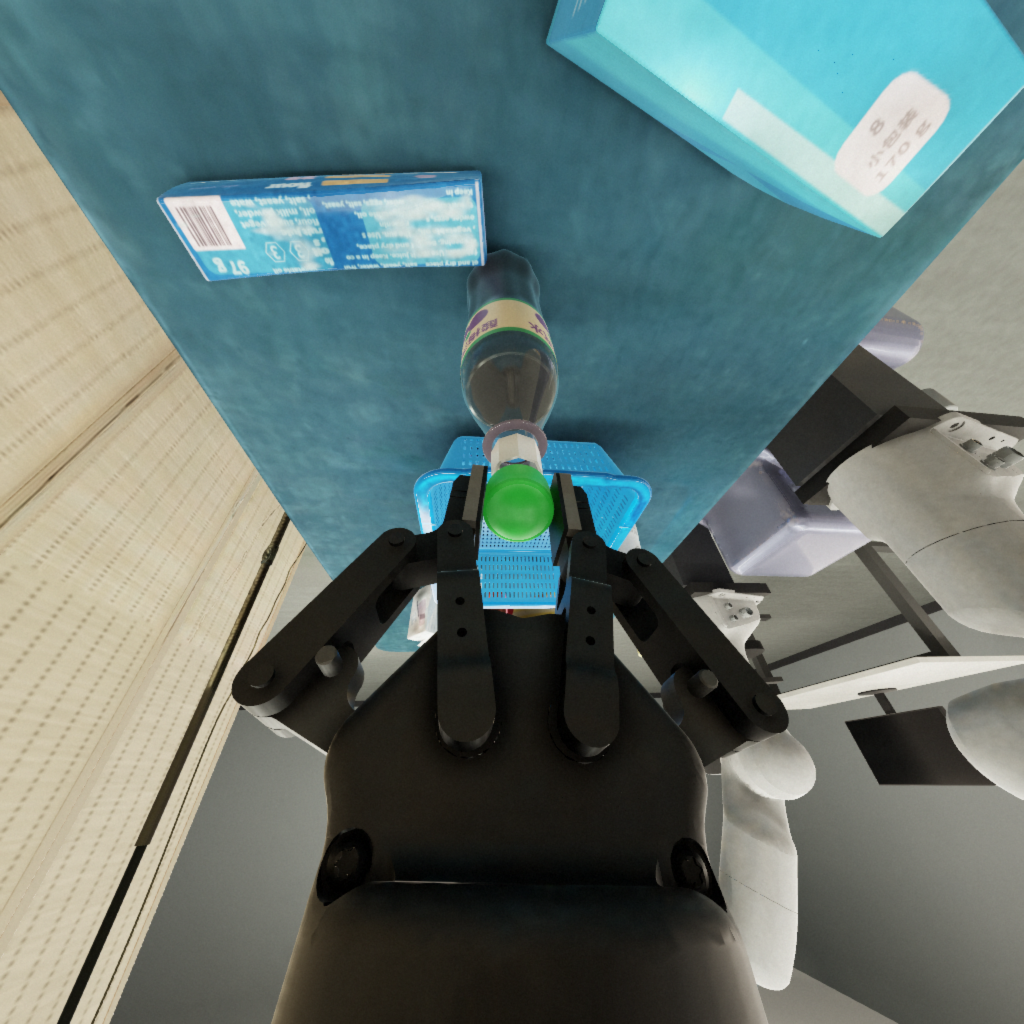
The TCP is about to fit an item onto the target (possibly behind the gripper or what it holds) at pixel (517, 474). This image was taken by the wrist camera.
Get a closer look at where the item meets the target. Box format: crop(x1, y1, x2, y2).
crop(450, 440, 570, 560)
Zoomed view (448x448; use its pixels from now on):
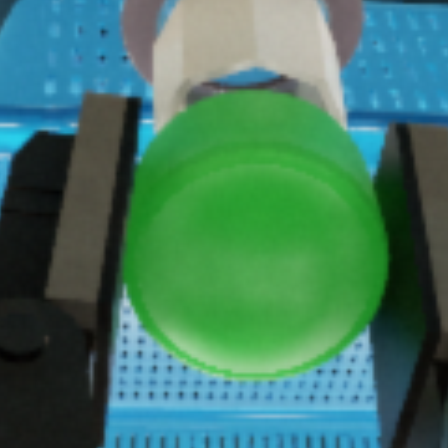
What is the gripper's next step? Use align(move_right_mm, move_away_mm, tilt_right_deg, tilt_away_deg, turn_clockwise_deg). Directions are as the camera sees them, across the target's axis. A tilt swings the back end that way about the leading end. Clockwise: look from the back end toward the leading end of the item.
align(0.6, -1.7, 0, 26, 0)
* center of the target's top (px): [250, 130]
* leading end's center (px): [252, 205]
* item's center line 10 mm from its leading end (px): [254, 239]
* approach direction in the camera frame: [-0.05, -0.79, 0.61]
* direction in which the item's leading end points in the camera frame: [-0.01, -0.45, 0.90]
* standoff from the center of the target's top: 11.5 mm
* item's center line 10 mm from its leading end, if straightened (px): [256, 267]
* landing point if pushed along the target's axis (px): [247, 139]
